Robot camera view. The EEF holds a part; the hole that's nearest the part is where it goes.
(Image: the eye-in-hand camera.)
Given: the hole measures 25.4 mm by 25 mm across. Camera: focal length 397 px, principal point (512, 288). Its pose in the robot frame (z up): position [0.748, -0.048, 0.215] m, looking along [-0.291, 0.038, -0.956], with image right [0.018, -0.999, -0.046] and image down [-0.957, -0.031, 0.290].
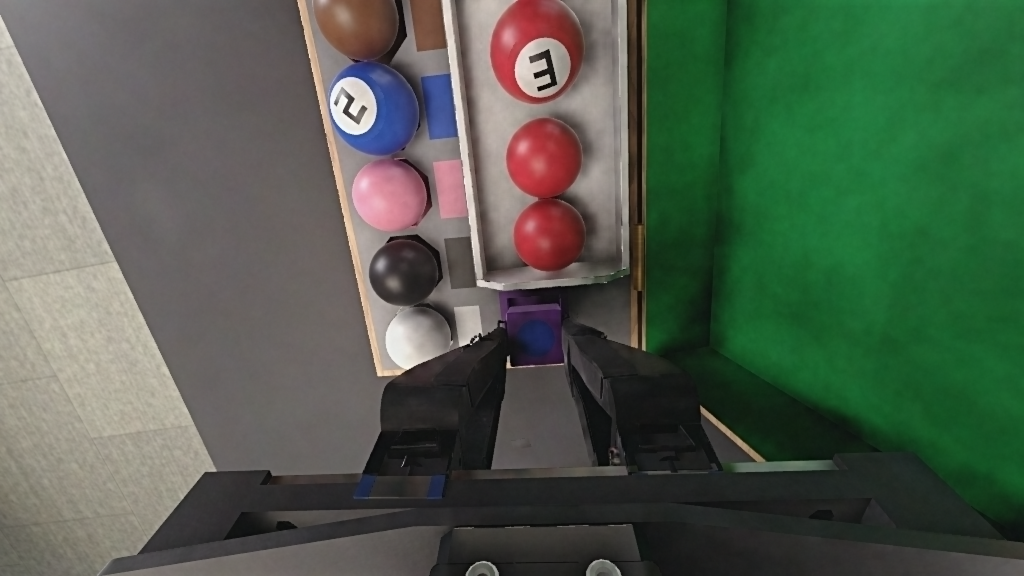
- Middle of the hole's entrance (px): (535, 321)
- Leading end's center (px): (535, 329)
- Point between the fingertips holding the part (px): (535, 325)
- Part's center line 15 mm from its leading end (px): (535, 335)
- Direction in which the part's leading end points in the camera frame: [0.06, -0.07, 1.00]
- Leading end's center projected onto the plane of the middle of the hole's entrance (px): (535, 320)
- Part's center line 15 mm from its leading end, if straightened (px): (535, 343)
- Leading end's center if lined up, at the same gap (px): (535, 329)

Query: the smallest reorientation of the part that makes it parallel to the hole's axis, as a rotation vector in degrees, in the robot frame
[1, -13, 0]

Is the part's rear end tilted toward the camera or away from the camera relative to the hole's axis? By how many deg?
Toward, 13.0°

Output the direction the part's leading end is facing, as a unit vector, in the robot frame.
[-0.23, -0.02, -0.97]

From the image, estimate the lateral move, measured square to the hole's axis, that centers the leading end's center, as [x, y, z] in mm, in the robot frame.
[-0.2, 0.0, 0.0]

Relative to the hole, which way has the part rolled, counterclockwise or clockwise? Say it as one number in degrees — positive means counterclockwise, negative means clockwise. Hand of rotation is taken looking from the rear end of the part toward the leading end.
0.8
